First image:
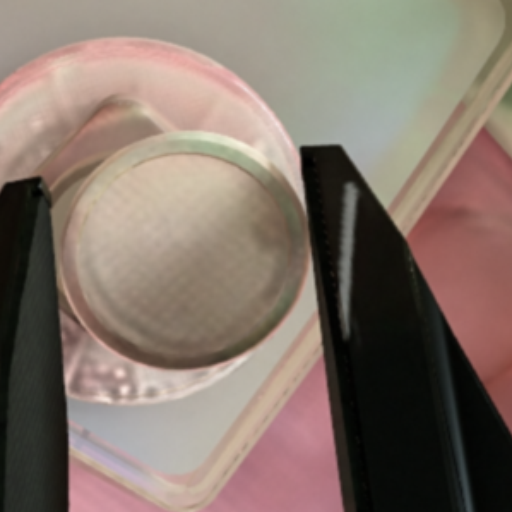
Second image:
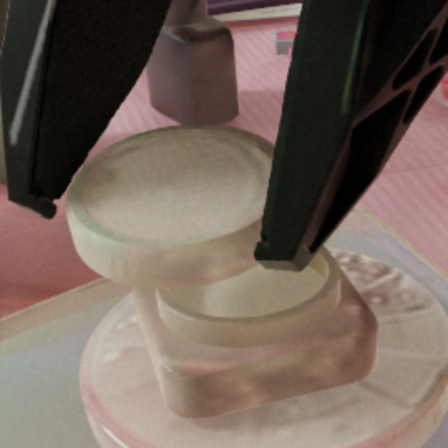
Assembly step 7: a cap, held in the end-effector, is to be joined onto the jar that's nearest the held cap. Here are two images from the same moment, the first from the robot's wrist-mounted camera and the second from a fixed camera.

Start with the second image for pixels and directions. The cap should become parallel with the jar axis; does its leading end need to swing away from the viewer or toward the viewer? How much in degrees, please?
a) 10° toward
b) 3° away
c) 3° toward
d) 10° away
a

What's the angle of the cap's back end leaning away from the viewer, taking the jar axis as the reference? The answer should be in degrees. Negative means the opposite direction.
-10

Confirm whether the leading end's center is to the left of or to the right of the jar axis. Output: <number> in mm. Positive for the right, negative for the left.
-7.7

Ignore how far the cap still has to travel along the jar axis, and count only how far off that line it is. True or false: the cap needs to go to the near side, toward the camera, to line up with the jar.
True

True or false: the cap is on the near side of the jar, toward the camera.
False
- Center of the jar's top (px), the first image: (124, 242)
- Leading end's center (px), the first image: (185, 247)
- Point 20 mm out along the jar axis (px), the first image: (123, 294)
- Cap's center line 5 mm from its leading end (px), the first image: (183, 254)
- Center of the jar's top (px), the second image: (246, 274)
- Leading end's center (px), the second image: (183, 217)
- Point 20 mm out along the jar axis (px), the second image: (232, 143)
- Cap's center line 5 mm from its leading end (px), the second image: (179, 188)
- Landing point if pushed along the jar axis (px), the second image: (191, 270)
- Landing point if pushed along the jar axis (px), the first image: (182, 227)
